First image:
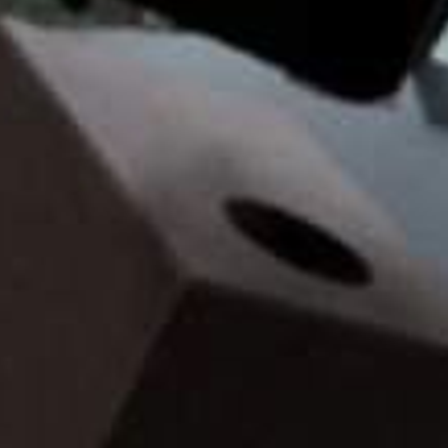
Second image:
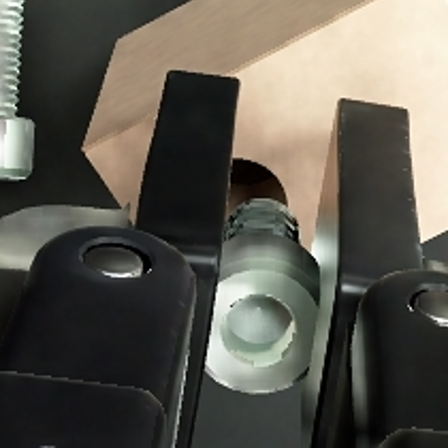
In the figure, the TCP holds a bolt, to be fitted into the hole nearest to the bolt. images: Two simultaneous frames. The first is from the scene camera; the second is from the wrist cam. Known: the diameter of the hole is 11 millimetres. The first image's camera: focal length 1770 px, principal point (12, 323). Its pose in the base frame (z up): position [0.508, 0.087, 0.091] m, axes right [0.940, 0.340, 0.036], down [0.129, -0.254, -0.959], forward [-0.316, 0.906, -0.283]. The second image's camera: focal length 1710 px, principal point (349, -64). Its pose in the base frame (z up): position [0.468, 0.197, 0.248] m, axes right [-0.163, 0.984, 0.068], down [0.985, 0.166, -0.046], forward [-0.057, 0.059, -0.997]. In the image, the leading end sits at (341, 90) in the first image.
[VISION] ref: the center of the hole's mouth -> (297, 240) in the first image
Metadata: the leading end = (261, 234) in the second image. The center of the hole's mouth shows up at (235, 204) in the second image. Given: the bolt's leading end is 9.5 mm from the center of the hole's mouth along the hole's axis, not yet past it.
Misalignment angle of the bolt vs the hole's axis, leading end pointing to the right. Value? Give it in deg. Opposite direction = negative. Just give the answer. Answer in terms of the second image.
-1
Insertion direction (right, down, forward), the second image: [0.00, -0.34, 0.94]
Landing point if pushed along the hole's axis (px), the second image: (265, 190)
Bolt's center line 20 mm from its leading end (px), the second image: (259, 309)
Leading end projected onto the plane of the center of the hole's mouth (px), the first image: (276, 215)
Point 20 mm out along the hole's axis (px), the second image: (222, 305)
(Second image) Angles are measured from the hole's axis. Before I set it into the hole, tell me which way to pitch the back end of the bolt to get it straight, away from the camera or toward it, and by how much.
Away from the camera by 11°
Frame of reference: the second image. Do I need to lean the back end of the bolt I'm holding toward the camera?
No.
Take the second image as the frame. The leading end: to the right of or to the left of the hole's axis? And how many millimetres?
Right, 3.0 mm
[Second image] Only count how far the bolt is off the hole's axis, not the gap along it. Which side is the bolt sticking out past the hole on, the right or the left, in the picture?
right
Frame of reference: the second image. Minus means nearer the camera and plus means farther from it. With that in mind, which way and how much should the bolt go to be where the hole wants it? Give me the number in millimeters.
+2.1 mm
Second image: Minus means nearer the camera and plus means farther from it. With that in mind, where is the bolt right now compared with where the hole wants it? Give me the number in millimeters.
-2.1 mm
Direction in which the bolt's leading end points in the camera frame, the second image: [-0.04, -0.16, 0.99]
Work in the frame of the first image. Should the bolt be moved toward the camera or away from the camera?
toward the camera
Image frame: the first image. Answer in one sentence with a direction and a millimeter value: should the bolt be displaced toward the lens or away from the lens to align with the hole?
It should be displaced 3.1 mm toward the lens.
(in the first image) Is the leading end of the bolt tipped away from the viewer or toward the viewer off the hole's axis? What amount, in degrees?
Toward, 1 deg
